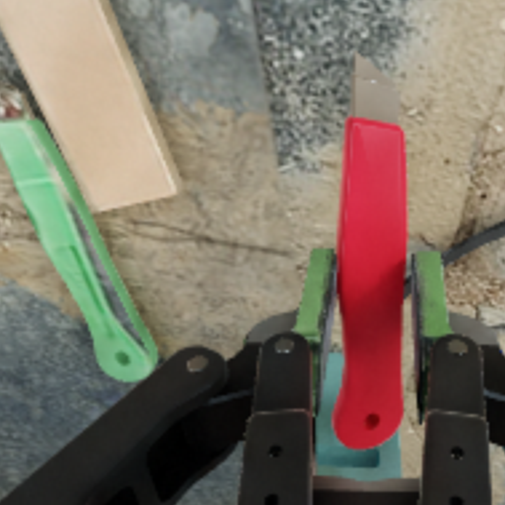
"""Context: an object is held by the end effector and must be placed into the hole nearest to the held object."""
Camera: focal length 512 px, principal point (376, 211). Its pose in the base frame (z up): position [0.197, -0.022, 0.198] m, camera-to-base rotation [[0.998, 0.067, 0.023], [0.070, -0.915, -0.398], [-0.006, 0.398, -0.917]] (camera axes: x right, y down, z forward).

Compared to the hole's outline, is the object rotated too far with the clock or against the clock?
against
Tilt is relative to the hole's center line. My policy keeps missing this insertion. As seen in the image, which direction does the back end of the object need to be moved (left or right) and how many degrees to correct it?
Right, 4 degrees
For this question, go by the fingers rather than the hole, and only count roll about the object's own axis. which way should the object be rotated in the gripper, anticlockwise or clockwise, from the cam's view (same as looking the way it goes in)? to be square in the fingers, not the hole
clockwise
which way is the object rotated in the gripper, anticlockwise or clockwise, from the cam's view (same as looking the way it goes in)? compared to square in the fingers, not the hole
anticlockwise
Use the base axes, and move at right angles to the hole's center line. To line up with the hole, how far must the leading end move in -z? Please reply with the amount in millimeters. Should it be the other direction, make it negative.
-0.1
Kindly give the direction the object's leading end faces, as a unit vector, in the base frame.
[0.05, -1.00, 0.00]
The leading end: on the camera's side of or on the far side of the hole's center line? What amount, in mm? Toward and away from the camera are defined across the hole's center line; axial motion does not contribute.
Far side, 0.5 mm
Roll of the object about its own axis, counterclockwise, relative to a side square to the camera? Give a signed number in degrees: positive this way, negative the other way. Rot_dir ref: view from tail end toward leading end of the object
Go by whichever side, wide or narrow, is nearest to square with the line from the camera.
19
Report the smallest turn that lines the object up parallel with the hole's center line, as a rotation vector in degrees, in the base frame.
[0, 0, -4]
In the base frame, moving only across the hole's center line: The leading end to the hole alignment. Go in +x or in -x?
-x
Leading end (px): (367, 442)
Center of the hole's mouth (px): (343, 456)
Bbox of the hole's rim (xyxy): [305, 444, 380, 468]
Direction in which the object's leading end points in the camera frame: [-0.02, 0.92, 0.40]
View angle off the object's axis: 42°
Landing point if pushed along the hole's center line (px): (365, 457)
